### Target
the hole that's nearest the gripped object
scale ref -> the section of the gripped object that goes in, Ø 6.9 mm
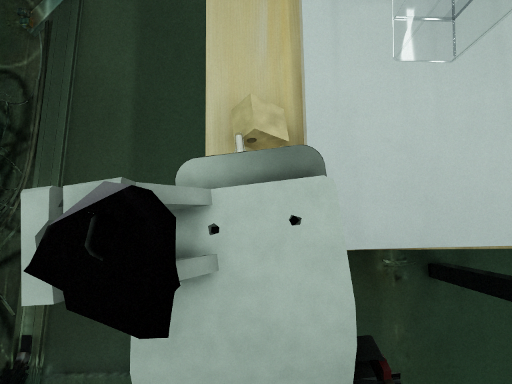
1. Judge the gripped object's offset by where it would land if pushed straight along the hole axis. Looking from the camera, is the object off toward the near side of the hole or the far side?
Near side
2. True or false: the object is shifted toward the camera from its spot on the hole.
True
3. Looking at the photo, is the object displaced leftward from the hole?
Yes
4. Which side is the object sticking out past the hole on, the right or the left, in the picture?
left
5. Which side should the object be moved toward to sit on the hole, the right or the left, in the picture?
right
